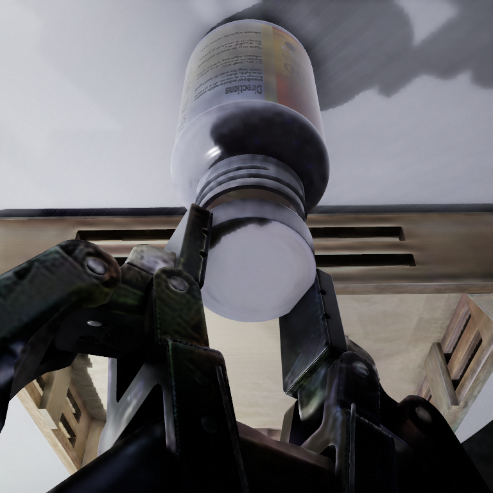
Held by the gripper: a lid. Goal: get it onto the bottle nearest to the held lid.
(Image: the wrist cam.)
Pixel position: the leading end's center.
(251, 252)
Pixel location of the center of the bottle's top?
(250, 226)
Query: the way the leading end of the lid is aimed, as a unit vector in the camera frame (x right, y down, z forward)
[0.01, -0.54, 0.84]
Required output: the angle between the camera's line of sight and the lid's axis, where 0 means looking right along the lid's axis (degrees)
33.7°
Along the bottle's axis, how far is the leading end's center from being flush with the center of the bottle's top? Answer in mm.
6.1 mm
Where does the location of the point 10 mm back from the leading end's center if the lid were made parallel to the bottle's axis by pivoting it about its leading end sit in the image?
(251, 276)
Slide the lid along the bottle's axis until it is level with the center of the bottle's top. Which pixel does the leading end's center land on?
(251, 239)
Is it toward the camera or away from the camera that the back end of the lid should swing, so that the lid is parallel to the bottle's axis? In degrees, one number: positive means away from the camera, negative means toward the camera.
13.2
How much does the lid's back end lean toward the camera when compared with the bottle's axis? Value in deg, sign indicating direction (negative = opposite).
13.2
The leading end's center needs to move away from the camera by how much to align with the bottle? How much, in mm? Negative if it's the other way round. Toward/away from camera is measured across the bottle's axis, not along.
-5.7
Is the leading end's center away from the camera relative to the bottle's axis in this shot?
Yes
